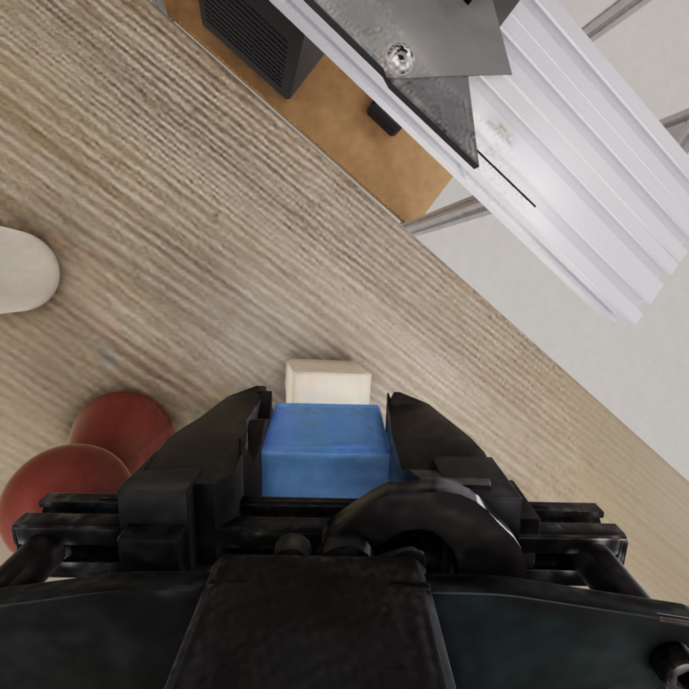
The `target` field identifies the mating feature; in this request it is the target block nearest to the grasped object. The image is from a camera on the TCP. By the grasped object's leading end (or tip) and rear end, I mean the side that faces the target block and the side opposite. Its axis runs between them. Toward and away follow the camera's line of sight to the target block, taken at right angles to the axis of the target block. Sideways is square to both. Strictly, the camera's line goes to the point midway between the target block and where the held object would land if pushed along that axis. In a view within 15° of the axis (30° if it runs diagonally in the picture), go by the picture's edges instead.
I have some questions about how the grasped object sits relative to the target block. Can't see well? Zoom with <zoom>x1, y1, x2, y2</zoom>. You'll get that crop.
<zoom>110, 240, 500, 630</zoom>
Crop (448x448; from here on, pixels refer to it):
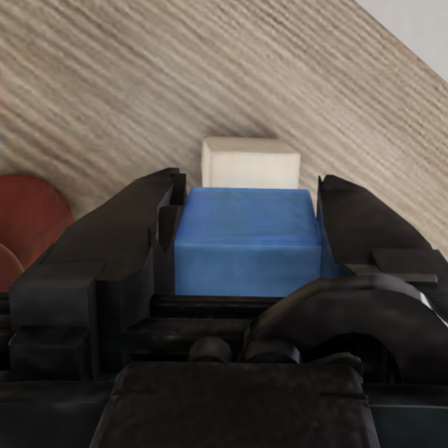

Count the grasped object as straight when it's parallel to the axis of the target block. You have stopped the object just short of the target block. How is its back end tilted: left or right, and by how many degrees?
Left, 13°

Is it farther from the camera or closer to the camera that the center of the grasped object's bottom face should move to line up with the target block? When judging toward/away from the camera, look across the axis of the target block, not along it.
farther

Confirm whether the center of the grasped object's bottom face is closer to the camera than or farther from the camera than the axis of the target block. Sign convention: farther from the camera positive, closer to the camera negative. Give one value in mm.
-3.0

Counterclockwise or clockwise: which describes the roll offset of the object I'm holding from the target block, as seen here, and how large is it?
Counterclockwise, 3°.

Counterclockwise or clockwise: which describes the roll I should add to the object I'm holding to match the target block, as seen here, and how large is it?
Clockwise, 3°.

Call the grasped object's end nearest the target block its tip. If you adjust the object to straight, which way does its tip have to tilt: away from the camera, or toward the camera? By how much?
Away from the camera, 3 degrees

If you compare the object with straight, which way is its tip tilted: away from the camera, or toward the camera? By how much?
Toward the camera, 3 degrees

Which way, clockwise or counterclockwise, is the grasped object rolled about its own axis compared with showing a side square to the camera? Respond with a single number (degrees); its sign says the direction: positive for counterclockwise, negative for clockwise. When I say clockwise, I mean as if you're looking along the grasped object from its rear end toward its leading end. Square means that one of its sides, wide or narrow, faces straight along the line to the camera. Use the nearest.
2
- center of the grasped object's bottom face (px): (248, 294)
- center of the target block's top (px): (250, 242)
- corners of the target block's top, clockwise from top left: (209, 150), (302, 152), (288, 328), (199, 332)
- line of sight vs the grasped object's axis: 34°
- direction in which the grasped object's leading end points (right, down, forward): [-0.01, -0.26, 0.97]
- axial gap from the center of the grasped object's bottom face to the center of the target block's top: 35.9 mm
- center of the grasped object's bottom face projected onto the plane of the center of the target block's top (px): (229, 242)
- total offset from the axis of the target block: 7.0 mm
